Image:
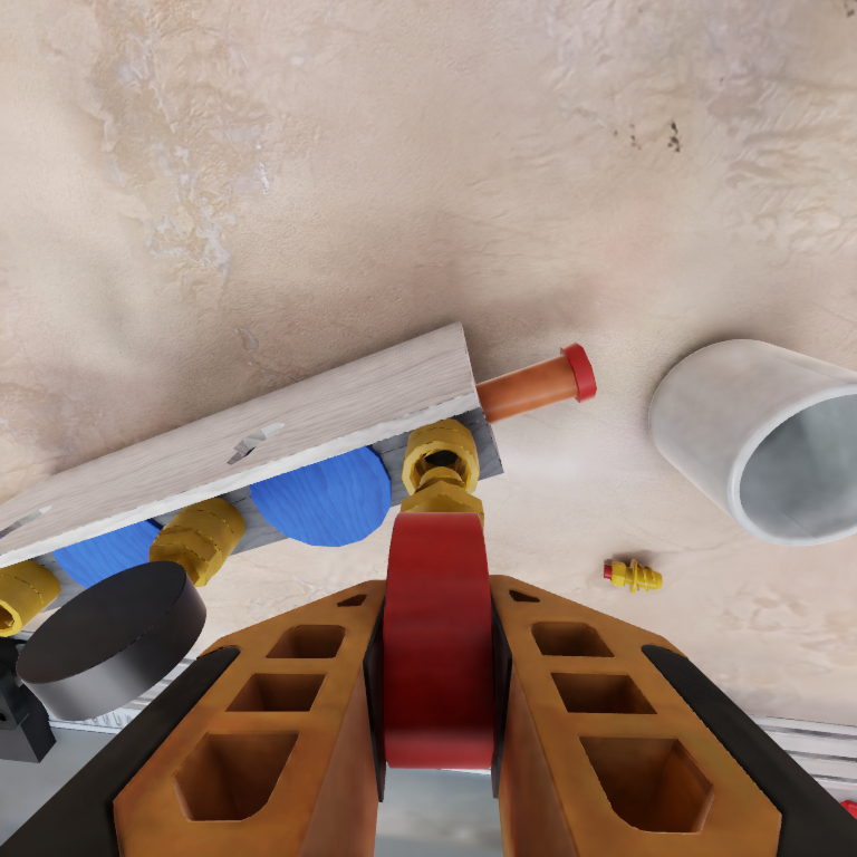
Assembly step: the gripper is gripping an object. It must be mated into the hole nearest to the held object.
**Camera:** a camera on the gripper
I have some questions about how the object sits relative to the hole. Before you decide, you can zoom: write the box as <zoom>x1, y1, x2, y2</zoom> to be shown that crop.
<zoom>340, 380, 580, 620</zoom>
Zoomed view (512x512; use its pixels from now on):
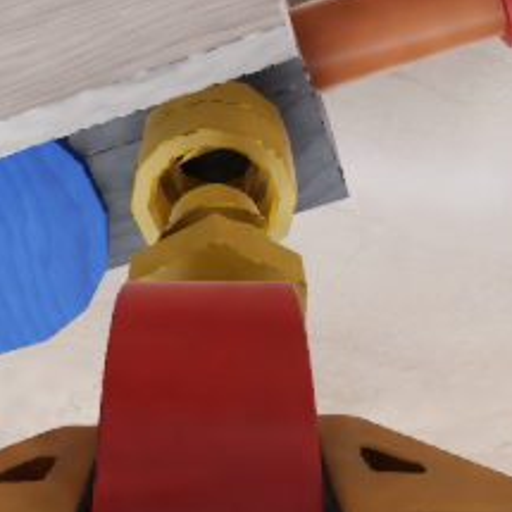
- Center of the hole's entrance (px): [213, 203]
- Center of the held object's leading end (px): [215, 218]
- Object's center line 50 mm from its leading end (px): [218, 446]
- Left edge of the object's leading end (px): [171, 217]
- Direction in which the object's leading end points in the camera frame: [0.02, -0.39, 0.92]
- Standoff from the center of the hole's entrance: 9.6 mm
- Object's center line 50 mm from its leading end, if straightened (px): [211, 454]
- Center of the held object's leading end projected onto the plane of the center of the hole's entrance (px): [215, 189]
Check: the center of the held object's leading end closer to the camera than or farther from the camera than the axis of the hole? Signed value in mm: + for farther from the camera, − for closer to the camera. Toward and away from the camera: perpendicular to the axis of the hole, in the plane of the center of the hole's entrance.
-2.8
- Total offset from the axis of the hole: 2.9 mm
